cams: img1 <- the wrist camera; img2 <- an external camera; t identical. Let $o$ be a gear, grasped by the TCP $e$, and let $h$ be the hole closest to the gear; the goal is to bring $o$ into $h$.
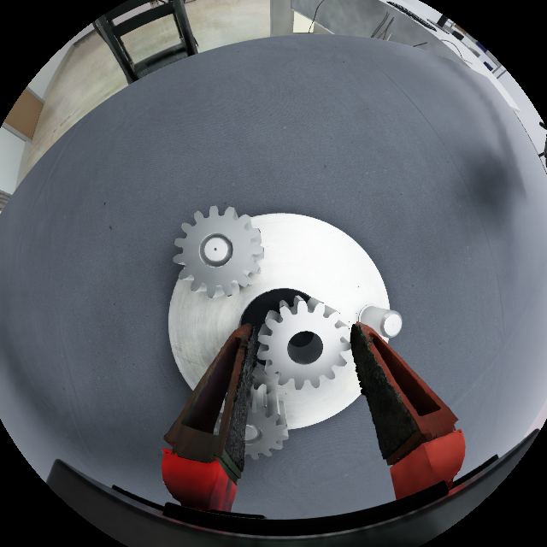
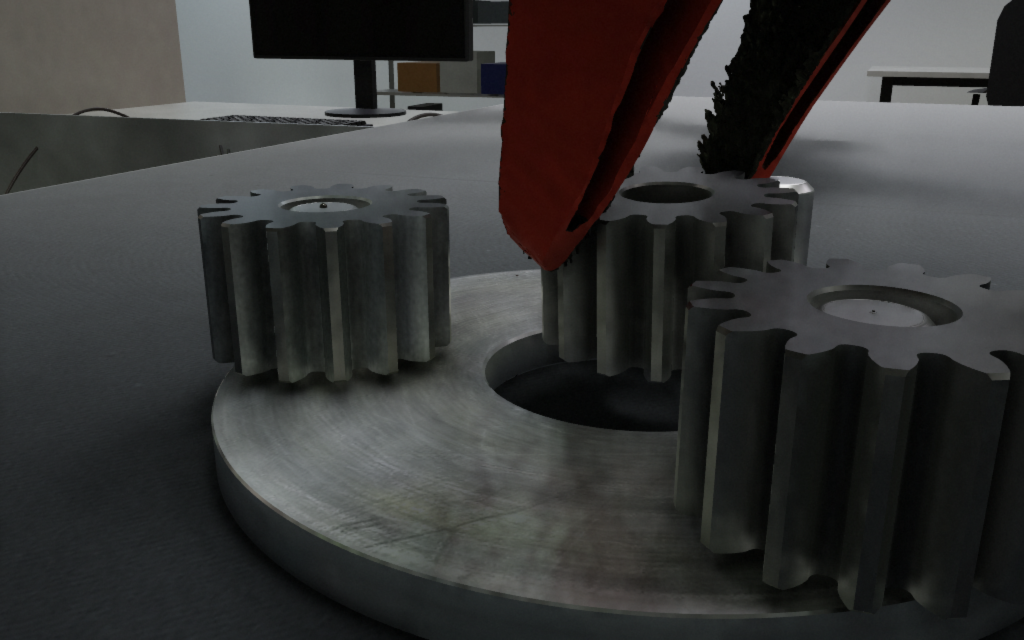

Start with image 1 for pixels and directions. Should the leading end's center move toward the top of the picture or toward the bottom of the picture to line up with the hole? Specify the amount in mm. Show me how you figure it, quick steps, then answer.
Leading end at (300, 333), hole at (283, 333)
Gap along the axis ≈ 4.2 mm
Pushed straight in, it lands at (298, 332)
Its miss has a component of 0.9 px toward the top of the picture
Scale that way ≈ 1.71 px/mm
Offset = 0.9 / 1.71 = 0.5 mm
So: Down, 0.5 mm
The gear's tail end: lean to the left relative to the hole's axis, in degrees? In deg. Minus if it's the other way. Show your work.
Leading end at (300, 333)
20 mm back along its center line: (304, 344)
If it were straight, that would be at (306, 343)
The difference has a component of 2.9 px to the left
At about 2.16 px/mm, that's 2.9 / 2.16 = 1.3 mm
Its tail end leans asin(1.3 / 20) = 4° that way, so its leading end points to the right
So: 4
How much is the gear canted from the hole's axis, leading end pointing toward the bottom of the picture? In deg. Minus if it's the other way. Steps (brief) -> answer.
Leading end at (300, 333)
20 mm back along its center line: (304, 344)
If it were straight, that would be at (306, 343)
The difference has a component of 0.7 px toward the bottom of the picture
At about 2.08 px/mm, that's 0.7 / 2.08 = 0.3 mm
Its tail end leans asin(0.3 / 20) = 1° that way, so its leading end points toward the top of the picture
So: -1
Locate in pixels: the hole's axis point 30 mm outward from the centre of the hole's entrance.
(289, 349)
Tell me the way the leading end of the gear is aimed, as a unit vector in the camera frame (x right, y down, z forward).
[0.03, 0.03, 1.00]
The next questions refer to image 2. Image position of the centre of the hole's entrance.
(632, 368)
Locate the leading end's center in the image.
(662, 333)
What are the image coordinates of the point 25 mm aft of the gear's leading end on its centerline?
(666, 193)
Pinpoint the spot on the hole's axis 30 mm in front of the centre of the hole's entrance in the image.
(640, 193)
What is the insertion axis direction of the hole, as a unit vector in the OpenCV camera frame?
[0.00, 0.95, 0.31]
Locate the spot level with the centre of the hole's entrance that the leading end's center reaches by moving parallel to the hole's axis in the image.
(661, 355)
